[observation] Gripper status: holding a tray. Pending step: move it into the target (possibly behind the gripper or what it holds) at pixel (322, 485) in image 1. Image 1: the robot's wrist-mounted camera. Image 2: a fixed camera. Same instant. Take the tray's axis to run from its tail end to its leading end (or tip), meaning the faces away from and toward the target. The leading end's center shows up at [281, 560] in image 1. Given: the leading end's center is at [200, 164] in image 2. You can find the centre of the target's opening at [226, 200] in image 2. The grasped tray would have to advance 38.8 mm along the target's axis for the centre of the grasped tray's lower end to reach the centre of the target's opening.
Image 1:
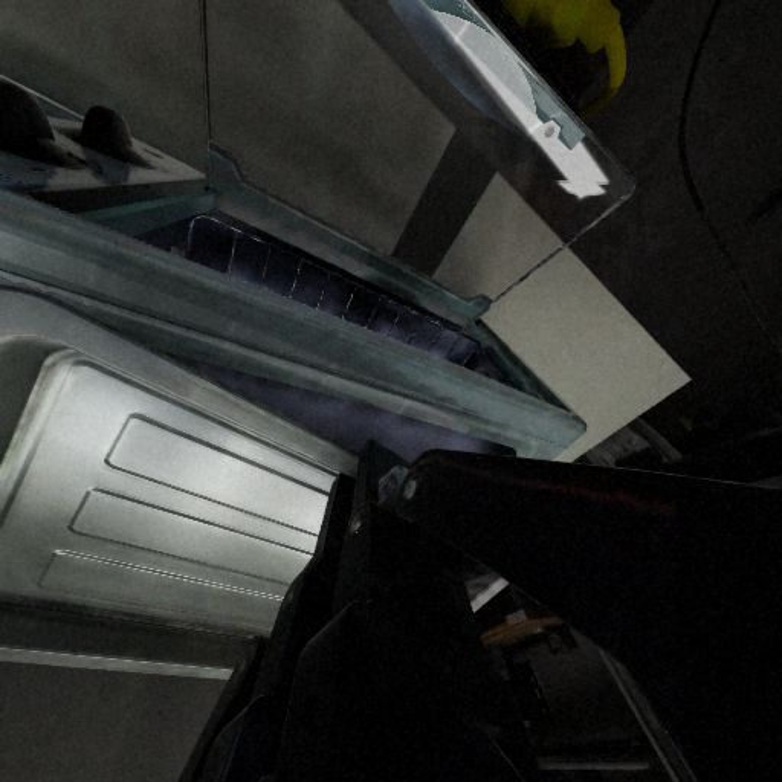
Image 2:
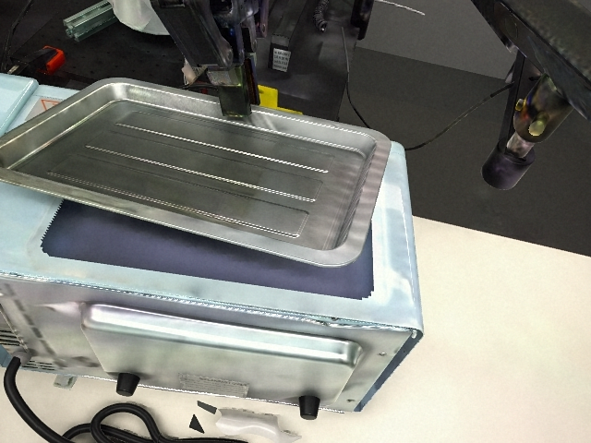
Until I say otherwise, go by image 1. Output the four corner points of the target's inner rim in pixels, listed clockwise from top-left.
[64, 318], [526, 449], [416, 546], [97, 526]
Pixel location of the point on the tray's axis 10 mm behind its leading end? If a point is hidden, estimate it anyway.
[277, 582]
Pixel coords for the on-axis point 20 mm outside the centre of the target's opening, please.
[321, 518]
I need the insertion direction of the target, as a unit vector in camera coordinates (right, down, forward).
[-0.15, -0.63, 0.77]
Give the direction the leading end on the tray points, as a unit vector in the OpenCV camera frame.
[-0.19, -0.42, 0.89]
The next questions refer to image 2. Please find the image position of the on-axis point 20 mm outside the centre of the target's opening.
[227, 181]
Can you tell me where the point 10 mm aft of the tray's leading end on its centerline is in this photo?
[200, 150]
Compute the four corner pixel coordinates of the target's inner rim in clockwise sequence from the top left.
[107, 116], [369, 158], [374, 304], [34, 256]
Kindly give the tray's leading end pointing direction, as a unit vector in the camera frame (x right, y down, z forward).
[-0.08, 0.78, 0.62]
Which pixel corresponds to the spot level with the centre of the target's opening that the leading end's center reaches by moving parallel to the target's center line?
[202, 202]
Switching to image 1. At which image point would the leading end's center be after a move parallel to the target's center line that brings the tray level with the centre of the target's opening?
[291, 487]
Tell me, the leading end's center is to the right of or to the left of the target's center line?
left
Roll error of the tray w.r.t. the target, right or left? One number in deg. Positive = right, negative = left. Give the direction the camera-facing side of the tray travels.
13
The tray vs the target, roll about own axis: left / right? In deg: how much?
13° right
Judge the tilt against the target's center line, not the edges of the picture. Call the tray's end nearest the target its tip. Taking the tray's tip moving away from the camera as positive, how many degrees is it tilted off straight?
14°
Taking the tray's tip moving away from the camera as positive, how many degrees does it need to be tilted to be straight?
-14°
